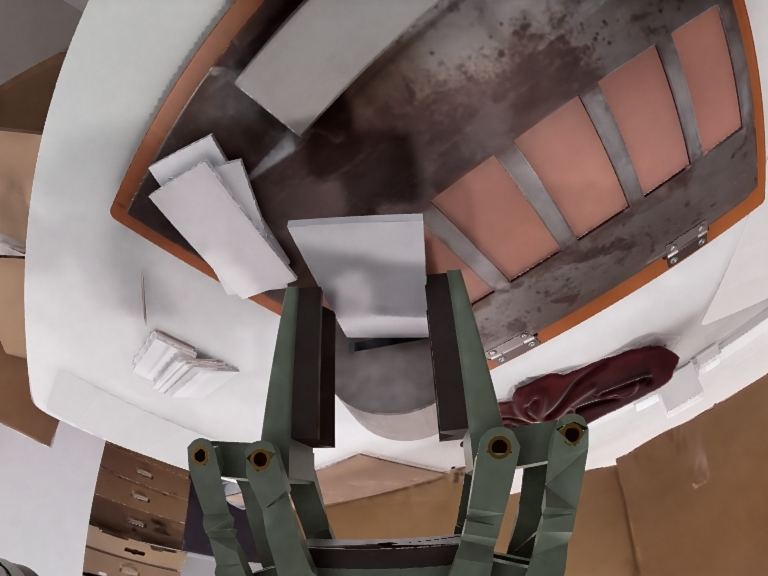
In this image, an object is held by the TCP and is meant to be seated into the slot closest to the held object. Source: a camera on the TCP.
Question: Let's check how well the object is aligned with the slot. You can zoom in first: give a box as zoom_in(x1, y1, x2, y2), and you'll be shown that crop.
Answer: zoom_in(260, 120, 580, 440)
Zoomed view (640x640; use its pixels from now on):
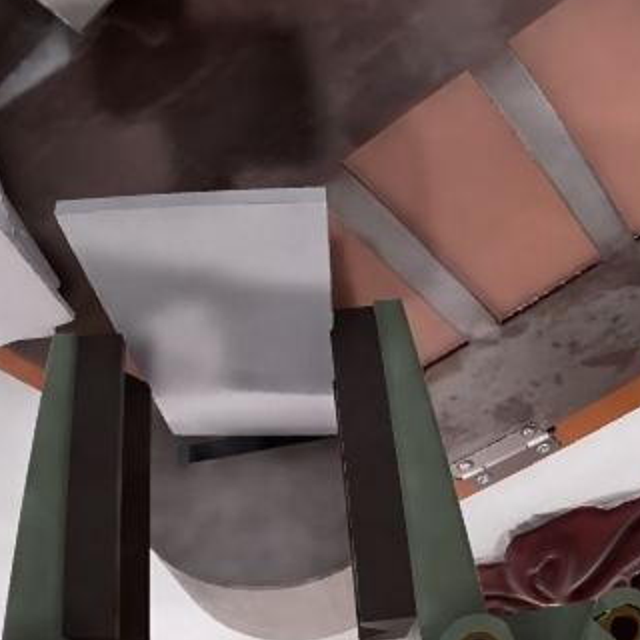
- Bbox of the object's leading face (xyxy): [174, 424, 337, 434]
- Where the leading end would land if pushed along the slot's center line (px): [260, 442]
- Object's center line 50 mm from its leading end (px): [216, 304]
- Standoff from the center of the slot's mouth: 5.0 mm
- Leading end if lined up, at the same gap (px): [266, 426]
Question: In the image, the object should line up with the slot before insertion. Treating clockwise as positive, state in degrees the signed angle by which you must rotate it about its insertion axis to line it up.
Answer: -9°
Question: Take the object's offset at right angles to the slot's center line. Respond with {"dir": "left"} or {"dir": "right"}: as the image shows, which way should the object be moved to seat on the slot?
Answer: {"dir": "right"}
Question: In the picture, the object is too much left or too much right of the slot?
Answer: Too much left
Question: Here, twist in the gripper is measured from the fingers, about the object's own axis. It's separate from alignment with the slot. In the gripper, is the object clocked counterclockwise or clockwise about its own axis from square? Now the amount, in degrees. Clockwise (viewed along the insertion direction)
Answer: Clockwise, 6°
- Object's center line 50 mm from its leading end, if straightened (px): [185, 259]
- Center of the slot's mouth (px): [271, 439]
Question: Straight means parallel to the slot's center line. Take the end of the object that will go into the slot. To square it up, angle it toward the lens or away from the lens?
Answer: Toward the lens
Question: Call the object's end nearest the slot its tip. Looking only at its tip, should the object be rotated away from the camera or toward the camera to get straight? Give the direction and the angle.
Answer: Toward the camera, 13°
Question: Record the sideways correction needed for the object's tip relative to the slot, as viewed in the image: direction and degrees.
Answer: Right, 2°
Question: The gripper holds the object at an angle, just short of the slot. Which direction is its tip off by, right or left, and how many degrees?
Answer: Left, 2 degrees
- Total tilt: 13°
